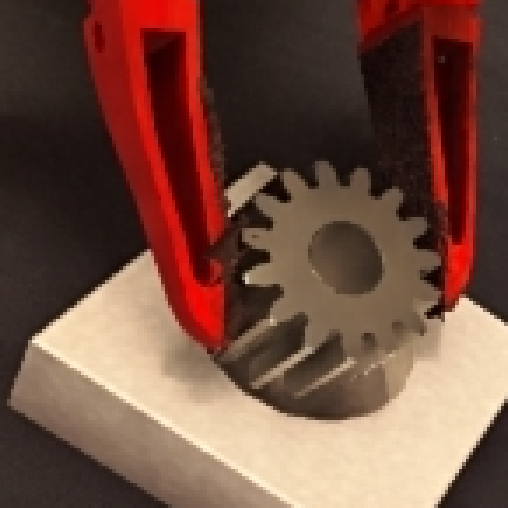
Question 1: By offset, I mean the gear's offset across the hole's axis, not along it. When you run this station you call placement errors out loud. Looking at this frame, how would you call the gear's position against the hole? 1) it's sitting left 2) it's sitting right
1
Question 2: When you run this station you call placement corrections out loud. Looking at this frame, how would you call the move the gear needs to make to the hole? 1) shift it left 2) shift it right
2
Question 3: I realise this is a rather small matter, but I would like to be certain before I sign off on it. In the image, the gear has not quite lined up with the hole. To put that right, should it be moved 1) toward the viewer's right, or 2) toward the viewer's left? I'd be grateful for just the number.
1
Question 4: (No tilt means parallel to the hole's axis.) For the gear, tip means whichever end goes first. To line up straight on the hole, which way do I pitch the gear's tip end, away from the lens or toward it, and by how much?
Toward the lens, 15°
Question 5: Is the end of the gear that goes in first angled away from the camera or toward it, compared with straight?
away
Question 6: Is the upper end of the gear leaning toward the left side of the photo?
No
